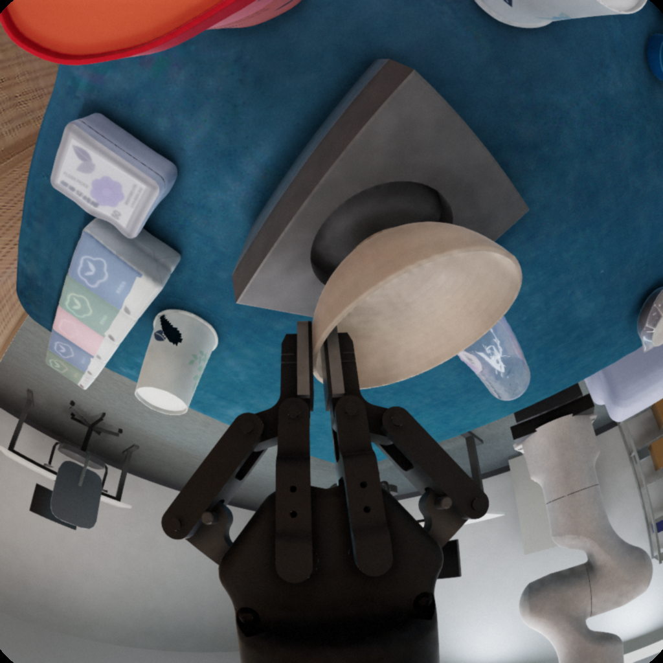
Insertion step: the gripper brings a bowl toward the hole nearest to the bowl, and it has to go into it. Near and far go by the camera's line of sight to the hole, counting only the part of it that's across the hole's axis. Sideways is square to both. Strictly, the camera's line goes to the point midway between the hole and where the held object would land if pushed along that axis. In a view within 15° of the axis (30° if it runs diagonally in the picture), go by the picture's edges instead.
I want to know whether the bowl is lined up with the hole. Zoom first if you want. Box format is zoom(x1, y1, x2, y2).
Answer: zoom(270, 170, 520, 420)
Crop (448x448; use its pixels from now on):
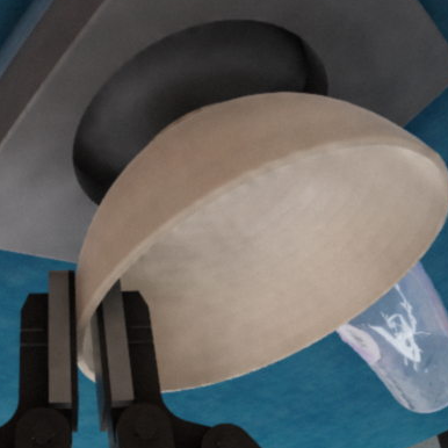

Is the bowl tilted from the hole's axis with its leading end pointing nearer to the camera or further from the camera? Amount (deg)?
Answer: Further, 0.2°

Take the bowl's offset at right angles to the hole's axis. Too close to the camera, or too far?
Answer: Too far.

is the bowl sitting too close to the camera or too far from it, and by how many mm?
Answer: too far from the camera, 14 mm
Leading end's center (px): (211, 164)
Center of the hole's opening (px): (208, 132)
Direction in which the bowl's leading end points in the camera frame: [-0.30, -0.81, 0.50]
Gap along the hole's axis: 1 mm
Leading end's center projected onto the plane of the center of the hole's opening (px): (209, 162)
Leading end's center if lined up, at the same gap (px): (209, 134)
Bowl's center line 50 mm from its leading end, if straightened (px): (277, 287)
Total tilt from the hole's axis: 0.9°
